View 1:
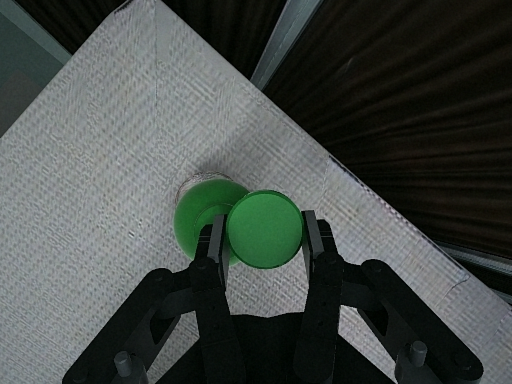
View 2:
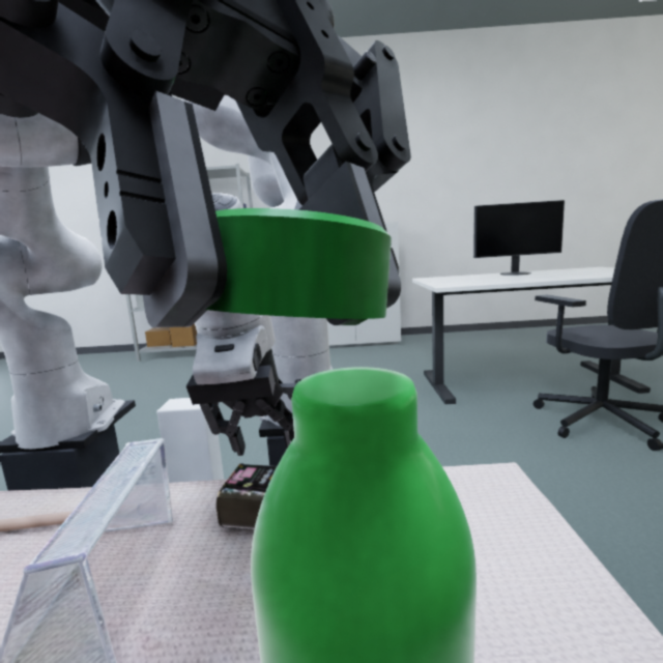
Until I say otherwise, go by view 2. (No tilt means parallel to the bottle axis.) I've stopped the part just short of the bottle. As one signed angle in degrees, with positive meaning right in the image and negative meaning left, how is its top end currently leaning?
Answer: 7°
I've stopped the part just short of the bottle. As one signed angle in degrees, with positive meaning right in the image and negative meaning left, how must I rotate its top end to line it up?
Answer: -7°
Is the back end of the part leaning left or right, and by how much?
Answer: Right, 7°
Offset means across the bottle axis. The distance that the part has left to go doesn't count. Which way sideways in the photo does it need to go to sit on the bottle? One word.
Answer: right
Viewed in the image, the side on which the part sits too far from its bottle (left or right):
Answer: Left
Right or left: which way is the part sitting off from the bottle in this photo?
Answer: left
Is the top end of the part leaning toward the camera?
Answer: No
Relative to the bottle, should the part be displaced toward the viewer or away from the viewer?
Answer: Away from the viewer
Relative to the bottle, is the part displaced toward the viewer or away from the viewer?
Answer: Toward the viewer
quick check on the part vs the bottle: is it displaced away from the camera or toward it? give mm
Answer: toward the camera, 19 mm
